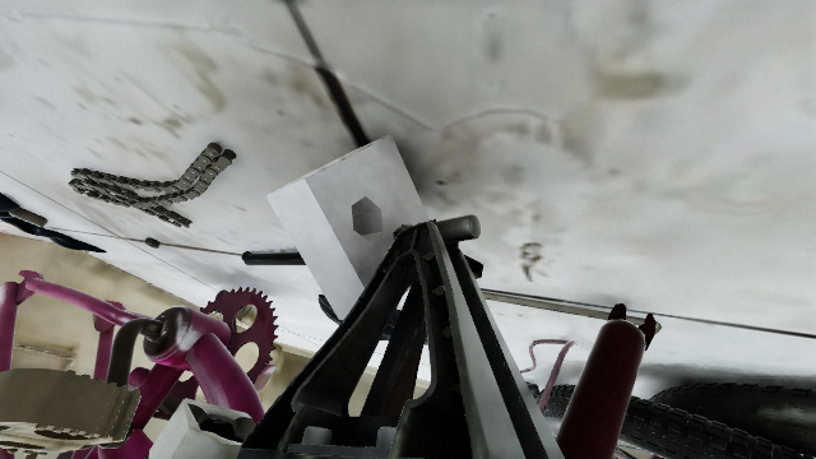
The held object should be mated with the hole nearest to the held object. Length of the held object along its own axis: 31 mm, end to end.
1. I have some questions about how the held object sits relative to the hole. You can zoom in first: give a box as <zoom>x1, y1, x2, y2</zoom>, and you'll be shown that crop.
<zoom>340, 140, 520, 320</zoom>
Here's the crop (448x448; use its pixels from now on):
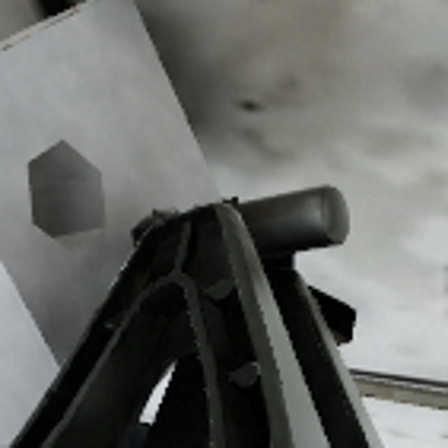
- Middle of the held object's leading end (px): [149, 249]
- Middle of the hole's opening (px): [68, 196]
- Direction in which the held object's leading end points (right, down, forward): [-0.80, 0.17, 0.57]
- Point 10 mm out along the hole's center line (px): [115, 185]
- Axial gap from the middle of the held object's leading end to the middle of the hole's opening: 7 mm
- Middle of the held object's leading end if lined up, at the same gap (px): [100, 189]
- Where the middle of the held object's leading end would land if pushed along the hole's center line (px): [116, 254]
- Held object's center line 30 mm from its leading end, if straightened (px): [318, 222]

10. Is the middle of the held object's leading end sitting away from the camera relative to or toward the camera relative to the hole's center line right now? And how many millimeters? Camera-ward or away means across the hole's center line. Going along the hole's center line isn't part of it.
Away, 8 mm

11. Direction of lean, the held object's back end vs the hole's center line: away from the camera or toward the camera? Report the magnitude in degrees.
Away, 6 degrees

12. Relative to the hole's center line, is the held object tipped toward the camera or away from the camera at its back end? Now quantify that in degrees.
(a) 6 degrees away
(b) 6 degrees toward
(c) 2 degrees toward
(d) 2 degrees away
a
